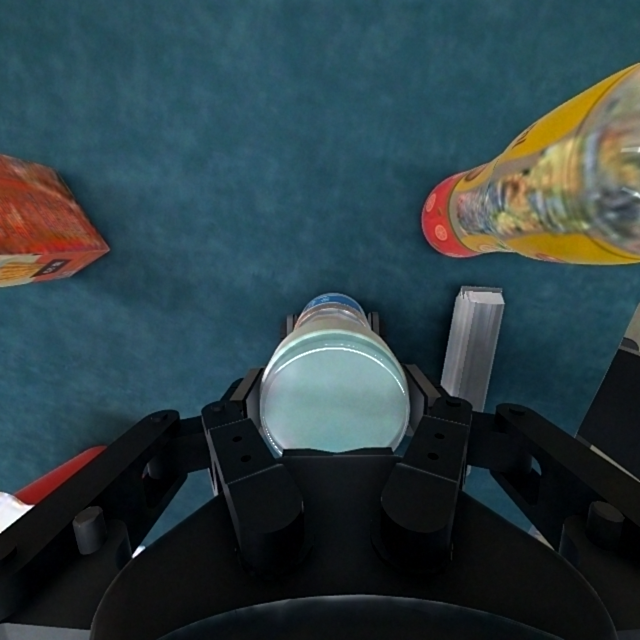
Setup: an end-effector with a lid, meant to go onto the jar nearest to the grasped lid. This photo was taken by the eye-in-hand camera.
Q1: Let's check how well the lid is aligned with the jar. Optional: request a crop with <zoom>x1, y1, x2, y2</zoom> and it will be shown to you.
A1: <zoom>240, 240, 480, 480</zoom>
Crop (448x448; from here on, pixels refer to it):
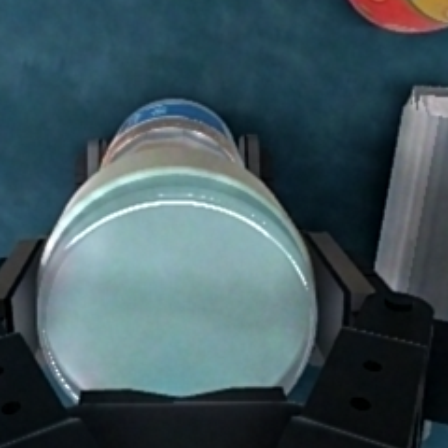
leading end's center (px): (173, 265)
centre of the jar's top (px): (172, 212)
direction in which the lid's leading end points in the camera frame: [0.02, -0.21, 0.98]
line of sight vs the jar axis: 20°
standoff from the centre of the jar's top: 61 mm
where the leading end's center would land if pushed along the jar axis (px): (173, 197)
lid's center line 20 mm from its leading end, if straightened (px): (172, 301)
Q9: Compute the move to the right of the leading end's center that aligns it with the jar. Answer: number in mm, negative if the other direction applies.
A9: 0
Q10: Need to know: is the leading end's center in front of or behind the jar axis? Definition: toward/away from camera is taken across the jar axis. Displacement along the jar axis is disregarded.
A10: in front
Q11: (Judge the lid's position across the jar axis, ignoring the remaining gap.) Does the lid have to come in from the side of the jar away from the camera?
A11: No
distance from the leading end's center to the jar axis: 6 mm
